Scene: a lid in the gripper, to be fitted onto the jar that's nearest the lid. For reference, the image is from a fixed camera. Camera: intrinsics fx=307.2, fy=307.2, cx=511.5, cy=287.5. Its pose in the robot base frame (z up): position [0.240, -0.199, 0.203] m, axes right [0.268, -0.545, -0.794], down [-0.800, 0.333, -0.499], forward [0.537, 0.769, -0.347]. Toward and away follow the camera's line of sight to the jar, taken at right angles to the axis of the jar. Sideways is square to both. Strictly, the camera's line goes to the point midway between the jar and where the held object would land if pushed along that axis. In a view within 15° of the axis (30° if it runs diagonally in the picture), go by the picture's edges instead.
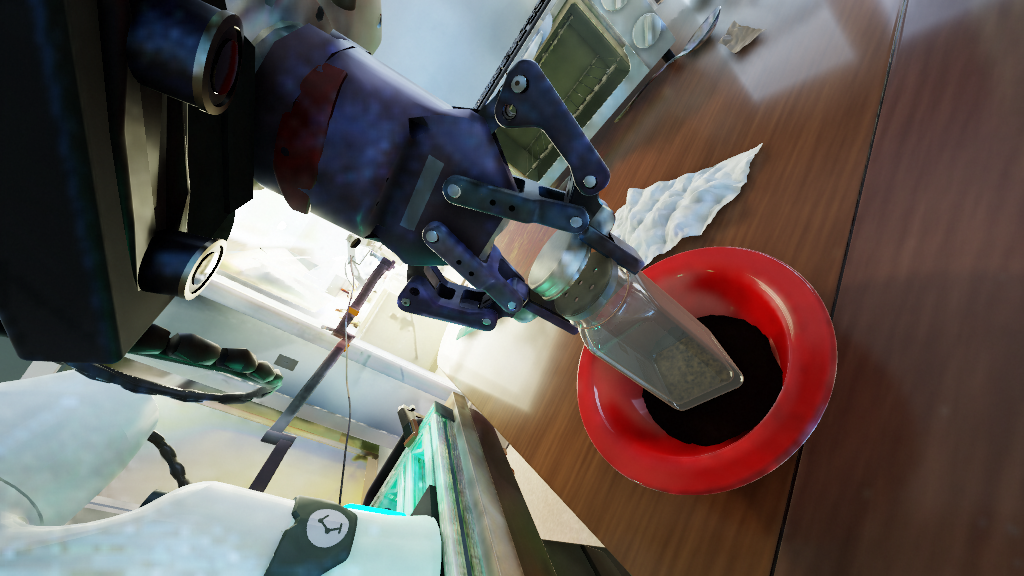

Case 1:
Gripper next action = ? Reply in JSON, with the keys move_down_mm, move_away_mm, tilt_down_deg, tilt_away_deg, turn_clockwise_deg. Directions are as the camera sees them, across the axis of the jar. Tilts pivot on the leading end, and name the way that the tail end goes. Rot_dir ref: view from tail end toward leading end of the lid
{"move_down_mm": 2.2, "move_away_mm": -14.7, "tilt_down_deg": -3, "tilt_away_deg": -7, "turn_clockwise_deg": 0}

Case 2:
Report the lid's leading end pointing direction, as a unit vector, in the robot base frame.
[-0.05, -0.13, -0.99]

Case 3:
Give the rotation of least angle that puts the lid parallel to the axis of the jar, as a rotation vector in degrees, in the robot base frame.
[7, -3, 0]

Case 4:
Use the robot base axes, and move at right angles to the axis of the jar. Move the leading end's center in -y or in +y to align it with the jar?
-y

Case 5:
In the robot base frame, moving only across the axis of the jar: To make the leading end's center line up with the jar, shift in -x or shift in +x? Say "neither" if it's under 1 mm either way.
-x

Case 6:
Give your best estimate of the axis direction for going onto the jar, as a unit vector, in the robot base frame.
[0.00, 0.00, -1.00]
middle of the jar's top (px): (580, 282)
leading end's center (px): (565, 267)
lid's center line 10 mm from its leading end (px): (551, 258)
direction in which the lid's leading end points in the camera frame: [0.84, 0.49, 0.22]
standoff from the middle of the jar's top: 4.9 mm
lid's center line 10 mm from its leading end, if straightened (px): (552, 257)
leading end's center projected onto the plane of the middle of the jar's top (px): (571, 271)
